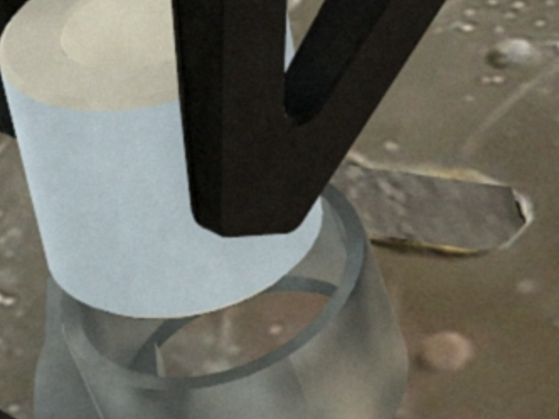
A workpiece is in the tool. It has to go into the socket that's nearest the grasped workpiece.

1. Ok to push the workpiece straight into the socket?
Not yet. Swing the workpiece's top 8 deg to the left and 6 deg toward the viewer, pivoting on its bottom. Move the workpiece 1.4 mm to the right and 1.8 mm toward the viewer. Then push it straight in.
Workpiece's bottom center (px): (185, 241)
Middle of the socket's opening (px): (211, 272)
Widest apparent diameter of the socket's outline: 282 px
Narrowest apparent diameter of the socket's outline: 187 px
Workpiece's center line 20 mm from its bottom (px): (157, 107)
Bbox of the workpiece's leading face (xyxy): [49, 161, 322, 326]
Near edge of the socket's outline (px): (247, 363)
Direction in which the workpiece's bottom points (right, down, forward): [0.17, 0.80, 0.57]
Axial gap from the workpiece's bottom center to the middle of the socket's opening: 4.8 mm
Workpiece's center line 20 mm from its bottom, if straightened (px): (138, 124)
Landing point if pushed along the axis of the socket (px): (196, 267)
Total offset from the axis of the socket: 2.3 mm
